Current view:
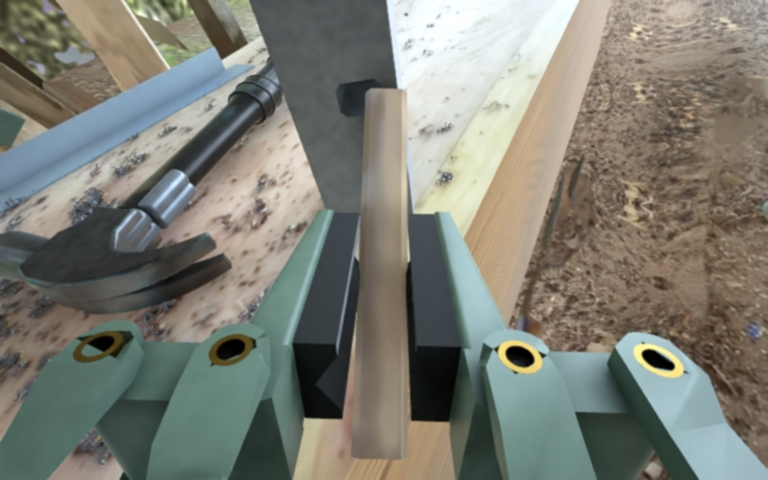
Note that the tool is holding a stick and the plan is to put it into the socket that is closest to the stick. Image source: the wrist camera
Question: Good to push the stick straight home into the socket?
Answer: No. Tilt the stick's back end 2 degrees left and 24 degrees toward the camera, pivoting on its leading end. Twist it 9 degrees counterclockwise, as seen from its back end. Move the stick 9.7 mm left and 2.7 mm away from the camera. Then slide it straight in.

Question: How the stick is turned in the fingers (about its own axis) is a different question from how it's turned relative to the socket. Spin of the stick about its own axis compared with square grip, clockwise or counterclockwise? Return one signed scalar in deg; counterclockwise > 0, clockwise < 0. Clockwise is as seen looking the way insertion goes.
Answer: 0

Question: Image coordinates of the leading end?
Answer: (386, 99)

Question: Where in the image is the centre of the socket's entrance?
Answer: (360, 99)

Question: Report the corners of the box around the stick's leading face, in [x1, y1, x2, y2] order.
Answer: [365, 88, 407, 109]

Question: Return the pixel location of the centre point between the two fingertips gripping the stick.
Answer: (383, 248)

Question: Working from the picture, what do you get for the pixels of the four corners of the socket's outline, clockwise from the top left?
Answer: (333, 84), (380, 78), (385, 112), (342, 118)

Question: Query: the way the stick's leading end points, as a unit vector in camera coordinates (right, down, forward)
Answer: [0.02, -0.95, 0.31]

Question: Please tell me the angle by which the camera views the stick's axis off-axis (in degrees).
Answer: 51 degrees

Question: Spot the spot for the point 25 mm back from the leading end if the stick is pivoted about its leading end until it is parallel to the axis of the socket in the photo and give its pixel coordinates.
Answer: (385, 135)

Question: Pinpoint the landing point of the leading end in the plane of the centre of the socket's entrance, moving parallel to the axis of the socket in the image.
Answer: (386, 94)

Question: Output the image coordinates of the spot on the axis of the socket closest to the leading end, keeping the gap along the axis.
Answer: (359, 103)
